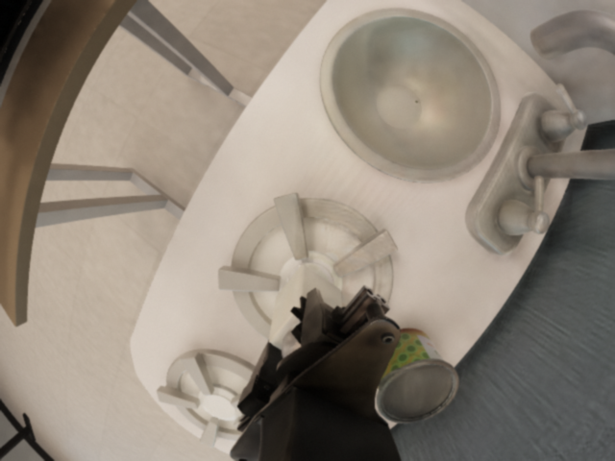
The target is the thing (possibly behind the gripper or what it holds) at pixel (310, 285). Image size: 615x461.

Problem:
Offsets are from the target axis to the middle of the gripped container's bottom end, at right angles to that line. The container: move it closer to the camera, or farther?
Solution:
Closer
